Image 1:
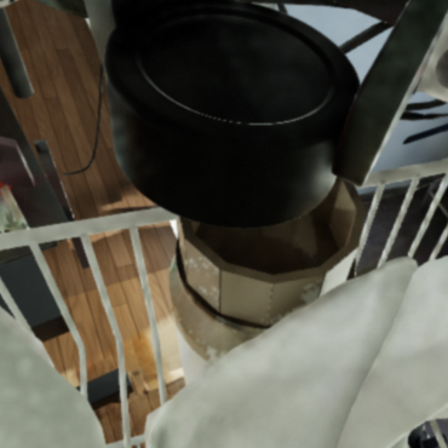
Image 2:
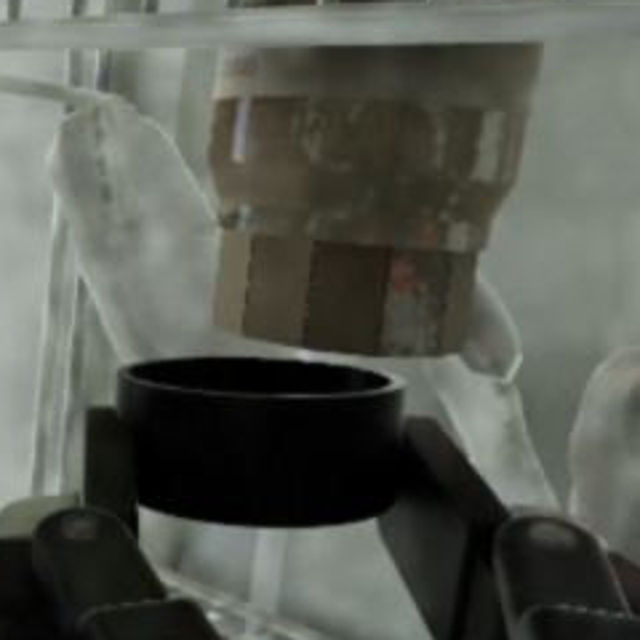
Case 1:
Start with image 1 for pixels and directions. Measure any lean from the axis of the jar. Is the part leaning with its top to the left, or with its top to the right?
Top to the right
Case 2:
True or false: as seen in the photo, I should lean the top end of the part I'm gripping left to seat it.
True
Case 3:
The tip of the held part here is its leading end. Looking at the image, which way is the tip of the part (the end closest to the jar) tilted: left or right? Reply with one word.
left
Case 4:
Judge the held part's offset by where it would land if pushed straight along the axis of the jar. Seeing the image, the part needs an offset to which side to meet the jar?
The right
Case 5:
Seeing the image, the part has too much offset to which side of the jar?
The left
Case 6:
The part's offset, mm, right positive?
-10 mm
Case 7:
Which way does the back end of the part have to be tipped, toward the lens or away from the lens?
Toward the lens
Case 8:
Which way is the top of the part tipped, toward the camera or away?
away
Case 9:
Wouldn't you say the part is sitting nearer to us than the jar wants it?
No
